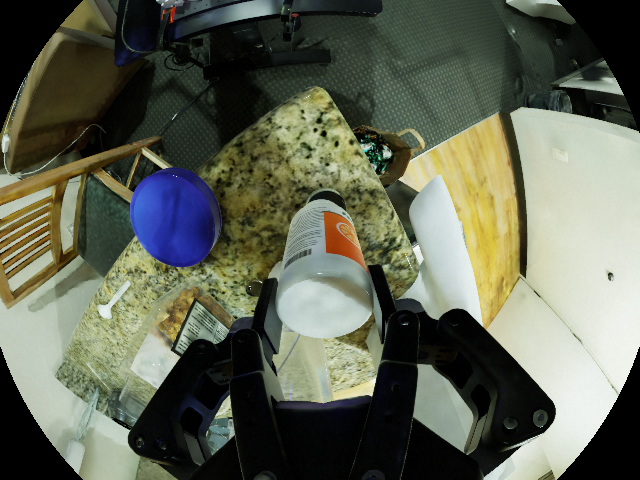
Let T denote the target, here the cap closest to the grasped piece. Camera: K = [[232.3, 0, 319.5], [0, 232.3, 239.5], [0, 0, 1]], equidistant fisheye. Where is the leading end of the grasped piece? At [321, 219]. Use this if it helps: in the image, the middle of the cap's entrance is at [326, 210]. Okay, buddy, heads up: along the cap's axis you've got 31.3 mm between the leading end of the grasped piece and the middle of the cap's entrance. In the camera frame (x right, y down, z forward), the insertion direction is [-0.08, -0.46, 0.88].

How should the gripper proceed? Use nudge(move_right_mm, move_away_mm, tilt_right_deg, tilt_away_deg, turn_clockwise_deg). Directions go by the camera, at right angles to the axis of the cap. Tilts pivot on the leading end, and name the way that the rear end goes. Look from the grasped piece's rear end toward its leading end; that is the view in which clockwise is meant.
nudge(6.7, 5.2, 4, -2, 0)
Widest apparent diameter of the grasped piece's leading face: 43 px
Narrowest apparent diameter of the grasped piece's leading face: 38 px
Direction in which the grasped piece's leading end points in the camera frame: [-0.01, -0.51, 0.86]
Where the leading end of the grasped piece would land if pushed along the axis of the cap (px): [318, 207]
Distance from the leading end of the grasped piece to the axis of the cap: 8 mm
